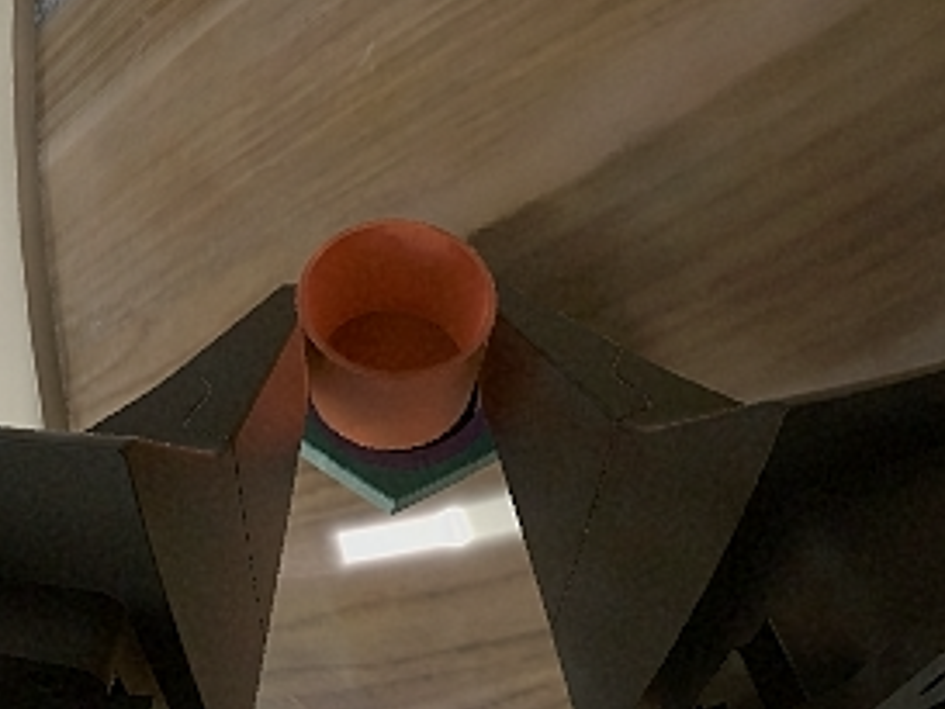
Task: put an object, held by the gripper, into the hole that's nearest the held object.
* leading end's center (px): (390, 377)
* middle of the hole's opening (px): (402, 367)
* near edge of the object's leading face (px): (382, 452)
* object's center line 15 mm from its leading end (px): (394, 330)
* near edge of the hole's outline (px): (395, 451)
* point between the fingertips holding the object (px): (377, 312)
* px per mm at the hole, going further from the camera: 5.1
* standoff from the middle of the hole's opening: 7 mm
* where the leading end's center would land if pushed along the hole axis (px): (389, 388)
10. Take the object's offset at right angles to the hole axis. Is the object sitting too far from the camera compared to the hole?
No
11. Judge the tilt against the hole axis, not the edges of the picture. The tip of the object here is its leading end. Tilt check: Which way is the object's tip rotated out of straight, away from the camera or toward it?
The tip is rotated 11.4° toward the camera.
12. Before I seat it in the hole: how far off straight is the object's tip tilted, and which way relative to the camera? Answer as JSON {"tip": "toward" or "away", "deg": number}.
{"tip": "toward", "deg": 11.4}
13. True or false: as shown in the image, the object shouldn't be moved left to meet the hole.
True
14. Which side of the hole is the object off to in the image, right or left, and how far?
Left, 2 mm
